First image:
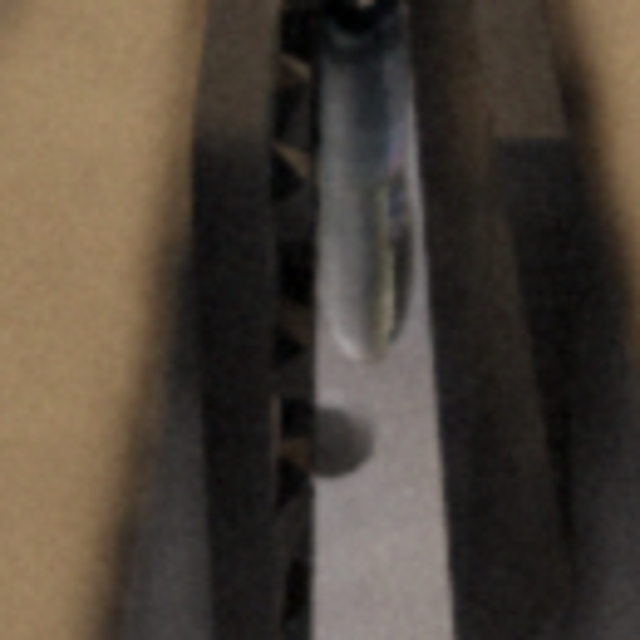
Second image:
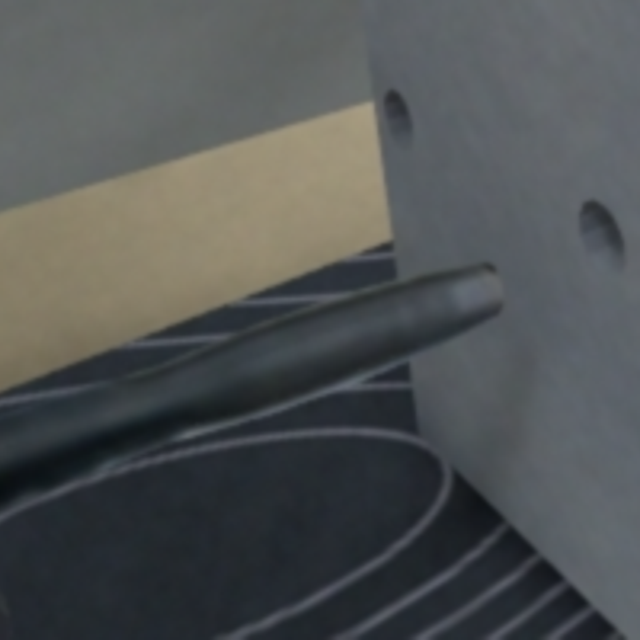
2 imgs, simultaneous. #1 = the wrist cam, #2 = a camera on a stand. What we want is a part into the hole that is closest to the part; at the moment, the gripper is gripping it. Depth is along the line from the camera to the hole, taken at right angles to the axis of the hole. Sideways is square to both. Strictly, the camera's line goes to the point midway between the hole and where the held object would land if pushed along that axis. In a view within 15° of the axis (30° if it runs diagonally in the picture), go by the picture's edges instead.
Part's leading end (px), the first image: (367, 331)
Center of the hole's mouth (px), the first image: (328, 432)
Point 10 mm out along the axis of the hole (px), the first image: (325, 366)
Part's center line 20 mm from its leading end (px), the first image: (367, 210)
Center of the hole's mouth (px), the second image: (602, 239)
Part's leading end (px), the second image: (489, 289)
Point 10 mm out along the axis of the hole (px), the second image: (505, 285)
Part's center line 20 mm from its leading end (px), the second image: (252, 371)
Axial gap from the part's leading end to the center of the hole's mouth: 9.7 mm
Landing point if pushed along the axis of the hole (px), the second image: (581, 245)
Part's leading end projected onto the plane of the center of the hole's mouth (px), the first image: (368, 397)
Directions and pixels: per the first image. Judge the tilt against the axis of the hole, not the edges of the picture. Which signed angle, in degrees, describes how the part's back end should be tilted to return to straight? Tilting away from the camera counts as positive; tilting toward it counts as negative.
+9°
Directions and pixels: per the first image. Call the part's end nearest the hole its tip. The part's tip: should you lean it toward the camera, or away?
toward
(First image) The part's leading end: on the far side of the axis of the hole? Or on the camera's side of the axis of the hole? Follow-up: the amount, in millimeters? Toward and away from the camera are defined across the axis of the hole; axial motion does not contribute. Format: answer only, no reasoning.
3.0 mm to the far side
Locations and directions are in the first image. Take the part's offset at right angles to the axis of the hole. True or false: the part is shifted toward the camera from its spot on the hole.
False
